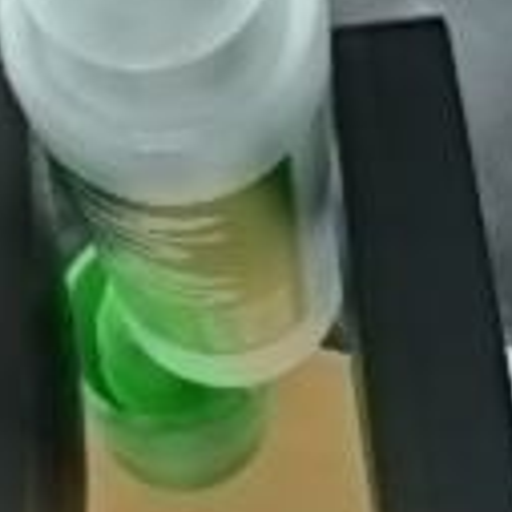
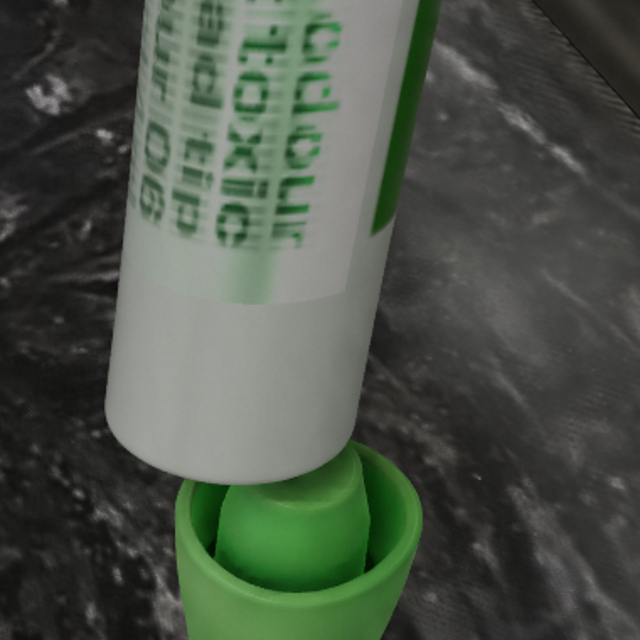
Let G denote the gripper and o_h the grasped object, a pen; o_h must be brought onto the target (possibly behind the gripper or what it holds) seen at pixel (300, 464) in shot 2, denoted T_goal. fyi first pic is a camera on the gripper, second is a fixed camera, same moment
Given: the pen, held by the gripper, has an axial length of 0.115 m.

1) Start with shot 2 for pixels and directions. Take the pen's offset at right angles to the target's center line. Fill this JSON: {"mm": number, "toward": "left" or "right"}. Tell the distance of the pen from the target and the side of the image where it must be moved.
{"mm": 5.7, "toward": "right"}
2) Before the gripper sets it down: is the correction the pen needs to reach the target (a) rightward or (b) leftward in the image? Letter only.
a
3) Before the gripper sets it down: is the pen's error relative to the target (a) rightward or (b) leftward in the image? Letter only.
b
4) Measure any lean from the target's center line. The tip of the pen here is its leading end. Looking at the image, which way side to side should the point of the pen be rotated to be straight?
Right
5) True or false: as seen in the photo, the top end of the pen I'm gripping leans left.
False
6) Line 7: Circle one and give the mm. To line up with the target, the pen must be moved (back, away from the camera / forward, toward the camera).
Forward, toward the camera, 1.4 mm
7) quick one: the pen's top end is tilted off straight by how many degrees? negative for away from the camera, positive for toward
-11°
